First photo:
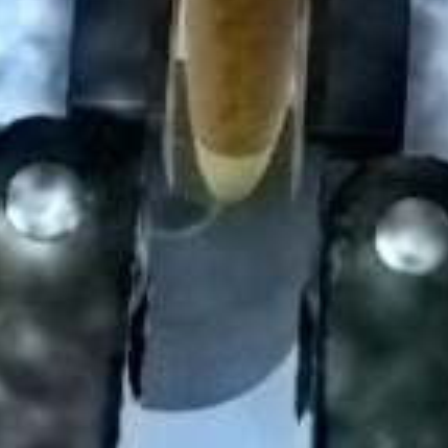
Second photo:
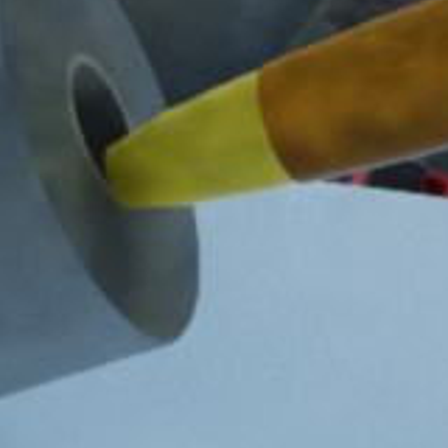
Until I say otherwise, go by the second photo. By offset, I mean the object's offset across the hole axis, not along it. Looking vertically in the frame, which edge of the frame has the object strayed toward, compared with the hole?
The bottom edge

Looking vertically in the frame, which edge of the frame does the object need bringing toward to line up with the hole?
The top edge

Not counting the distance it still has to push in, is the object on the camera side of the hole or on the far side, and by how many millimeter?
On the camera side, 6 mm.
